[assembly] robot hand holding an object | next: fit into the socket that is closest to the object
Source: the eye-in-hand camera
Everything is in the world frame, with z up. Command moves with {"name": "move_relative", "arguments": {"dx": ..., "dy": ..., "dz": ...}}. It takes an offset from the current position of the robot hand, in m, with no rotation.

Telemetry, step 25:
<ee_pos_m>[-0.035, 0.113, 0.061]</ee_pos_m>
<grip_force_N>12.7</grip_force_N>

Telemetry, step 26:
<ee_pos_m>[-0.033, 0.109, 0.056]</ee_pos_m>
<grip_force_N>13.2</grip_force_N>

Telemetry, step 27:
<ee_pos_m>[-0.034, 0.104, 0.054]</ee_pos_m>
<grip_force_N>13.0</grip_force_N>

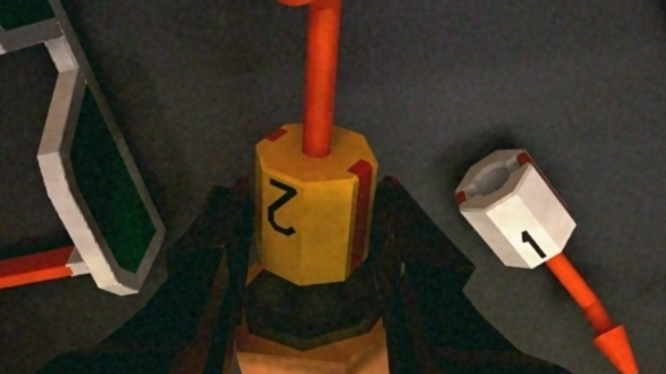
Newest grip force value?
13.0 N
